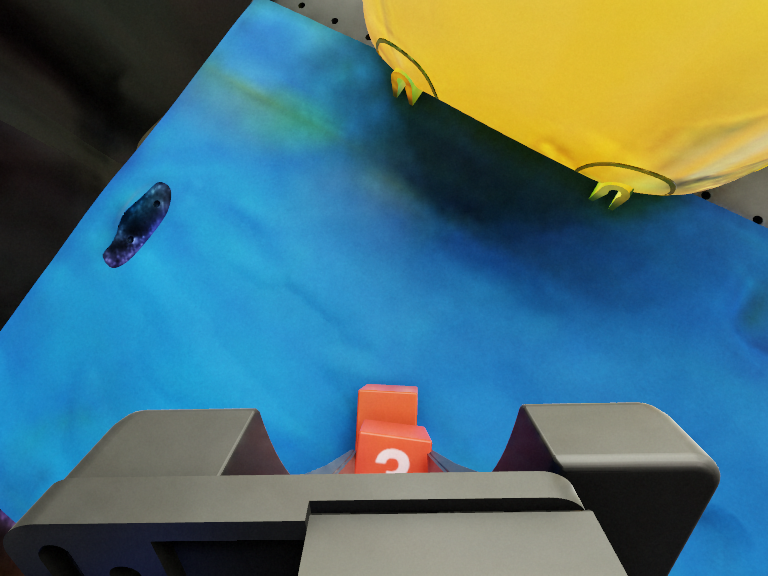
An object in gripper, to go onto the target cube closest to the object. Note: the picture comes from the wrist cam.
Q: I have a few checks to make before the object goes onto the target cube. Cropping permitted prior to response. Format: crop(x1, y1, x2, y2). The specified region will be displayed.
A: crop(280, 336, 520, 576)
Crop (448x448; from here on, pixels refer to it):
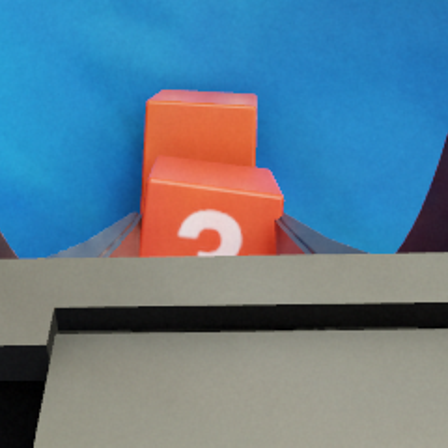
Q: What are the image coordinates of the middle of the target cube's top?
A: (198,161)
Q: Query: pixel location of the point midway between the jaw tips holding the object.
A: (201,227)
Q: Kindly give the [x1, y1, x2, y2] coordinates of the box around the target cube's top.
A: [138, 99, 257, 227]
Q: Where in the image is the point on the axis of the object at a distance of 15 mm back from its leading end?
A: (207,240)
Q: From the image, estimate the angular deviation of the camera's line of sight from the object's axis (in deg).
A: 14.3
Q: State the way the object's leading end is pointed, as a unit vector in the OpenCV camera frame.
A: [0.02, 0.20, 0.98]
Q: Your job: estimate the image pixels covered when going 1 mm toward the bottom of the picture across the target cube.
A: 4.0
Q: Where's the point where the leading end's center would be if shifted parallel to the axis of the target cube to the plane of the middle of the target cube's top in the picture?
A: (207,220)
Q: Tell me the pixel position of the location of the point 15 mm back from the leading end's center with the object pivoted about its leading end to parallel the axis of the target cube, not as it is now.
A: (202,242)
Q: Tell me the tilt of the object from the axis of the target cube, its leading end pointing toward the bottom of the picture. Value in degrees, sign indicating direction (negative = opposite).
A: 1.6
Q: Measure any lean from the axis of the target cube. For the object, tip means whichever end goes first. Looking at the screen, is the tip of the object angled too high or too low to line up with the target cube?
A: Too low
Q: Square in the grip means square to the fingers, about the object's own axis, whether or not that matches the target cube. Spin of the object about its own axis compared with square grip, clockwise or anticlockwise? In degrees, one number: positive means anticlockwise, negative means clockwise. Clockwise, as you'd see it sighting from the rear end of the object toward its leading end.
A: -7.8
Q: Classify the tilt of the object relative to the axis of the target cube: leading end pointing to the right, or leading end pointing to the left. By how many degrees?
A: 4.5 deg left
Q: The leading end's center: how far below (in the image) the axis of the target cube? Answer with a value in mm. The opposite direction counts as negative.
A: 14.3
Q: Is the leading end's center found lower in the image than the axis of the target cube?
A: yes
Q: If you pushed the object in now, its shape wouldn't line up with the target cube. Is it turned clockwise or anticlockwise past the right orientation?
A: It's turned clockwise past it.
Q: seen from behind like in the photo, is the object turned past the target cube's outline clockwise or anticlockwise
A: clockwise
